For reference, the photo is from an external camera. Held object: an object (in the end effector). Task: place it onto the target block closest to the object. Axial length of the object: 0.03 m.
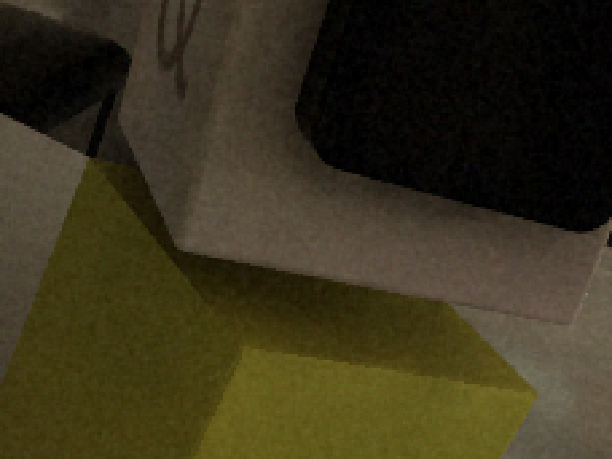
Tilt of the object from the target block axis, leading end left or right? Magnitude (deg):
9° right
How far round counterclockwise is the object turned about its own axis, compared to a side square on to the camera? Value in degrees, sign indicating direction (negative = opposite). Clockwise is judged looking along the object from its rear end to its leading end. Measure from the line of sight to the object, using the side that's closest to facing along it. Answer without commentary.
+20
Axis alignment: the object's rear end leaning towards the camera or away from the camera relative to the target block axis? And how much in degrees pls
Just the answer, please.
1° away
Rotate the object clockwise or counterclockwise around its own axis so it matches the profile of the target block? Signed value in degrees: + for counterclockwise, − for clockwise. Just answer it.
+17
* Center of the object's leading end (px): [331, 220]
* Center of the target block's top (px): [313, 274]
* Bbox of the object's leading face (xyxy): [115, 123, 576, 331]
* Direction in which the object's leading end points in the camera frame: [-0.28, 0.87, 0.41]
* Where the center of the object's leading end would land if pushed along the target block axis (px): [307, 270]
